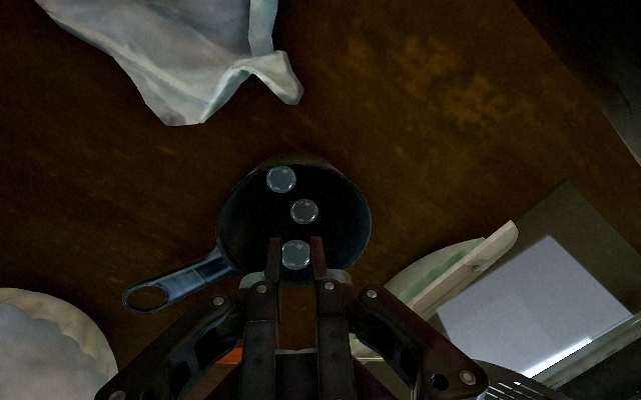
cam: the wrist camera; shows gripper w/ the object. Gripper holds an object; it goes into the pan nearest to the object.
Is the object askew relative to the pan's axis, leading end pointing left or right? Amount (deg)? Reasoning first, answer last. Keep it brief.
Leading end at [295, 251]
10 mm back along its center line: [296, 262]
If it were straight, that would be at [296, 262]
The difference has a component of 0.1 px right
At about 1.81 px/mm, that's 0.1 / 1.81 = 0.1 mm
Its tail end leans asin(0.1 / 10) = 1° that way, so its leading end points left
=> 1 degree left
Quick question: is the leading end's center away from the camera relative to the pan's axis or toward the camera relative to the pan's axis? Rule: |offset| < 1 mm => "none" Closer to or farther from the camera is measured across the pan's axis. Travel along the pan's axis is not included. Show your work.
Leading end at [295, 251], pan at [294, 231]
Gap along the axis ≈ 6.0 mm
Pushed straight in, it lands at [295, 245]
Its miss has a component of 14.0 px away from the camera
Scale that way ≈ 1.39 px/mm
Offset = 14.0 / 1.39 = 10.1 mm
=> Away
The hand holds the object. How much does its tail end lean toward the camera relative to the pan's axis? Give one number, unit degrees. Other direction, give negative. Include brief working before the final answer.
Leading end at [295, 251]
10 mm back along its center line: [296, 262]
If it were straight, that would be at [296, 262]
The difference has a component of 0.5 px toward the camera
At about 1.41 px/mm, that's 0.5 / 1.41 = 0.4 mm
Its tail end leans asin(0.4 / 10) = 2° that way, so its leading end points away from the camera
=> 2
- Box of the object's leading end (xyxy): [280, 238, 311, 263]
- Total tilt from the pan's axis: 2 degrees
